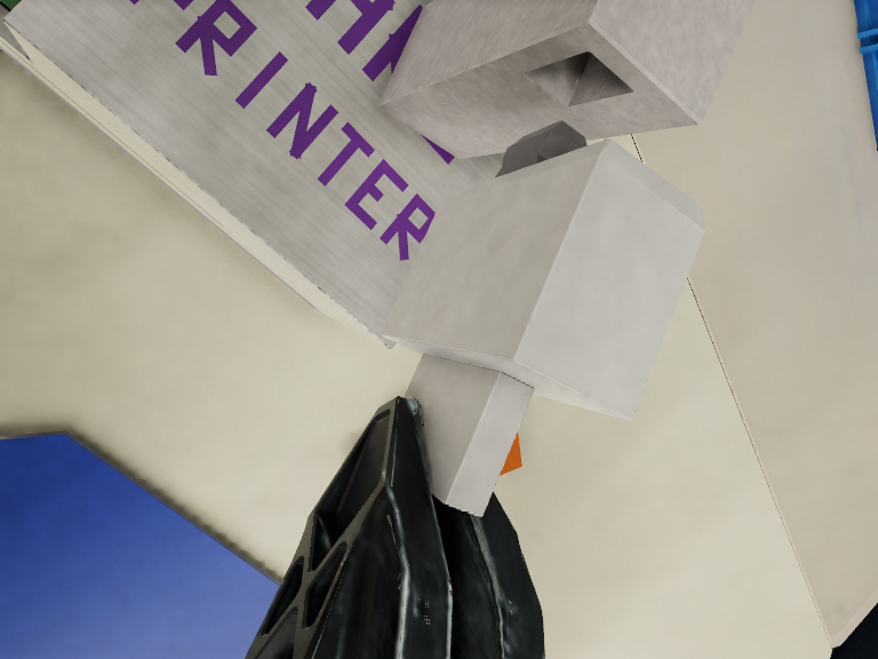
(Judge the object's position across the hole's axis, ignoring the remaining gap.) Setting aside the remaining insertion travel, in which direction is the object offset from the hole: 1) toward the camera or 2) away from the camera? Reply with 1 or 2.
2
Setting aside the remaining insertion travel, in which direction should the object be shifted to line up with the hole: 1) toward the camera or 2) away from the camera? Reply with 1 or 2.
1
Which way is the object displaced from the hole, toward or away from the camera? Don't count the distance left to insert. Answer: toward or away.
away
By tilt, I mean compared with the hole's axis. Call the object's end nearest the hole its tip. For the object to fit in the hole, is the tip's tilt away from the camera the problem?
Yes
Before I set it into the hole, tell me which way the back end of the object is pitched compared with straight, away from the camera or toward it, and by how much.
Toward the camera by 5°
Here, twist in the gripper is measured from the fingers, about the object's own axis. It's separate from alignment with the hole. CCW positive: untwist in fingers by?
-7°
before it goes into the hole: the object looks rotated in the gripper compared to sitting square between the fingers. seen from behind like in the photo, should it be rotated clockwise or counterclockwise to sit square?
clockwise
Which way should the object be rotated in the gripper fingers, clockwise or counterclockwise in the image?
Clockwise
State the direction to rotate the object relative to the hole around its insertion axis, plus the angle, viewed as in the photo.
clockwise, 6°
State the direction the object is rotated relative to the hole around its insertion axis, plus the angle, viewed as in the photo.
counterclockwise, 6°
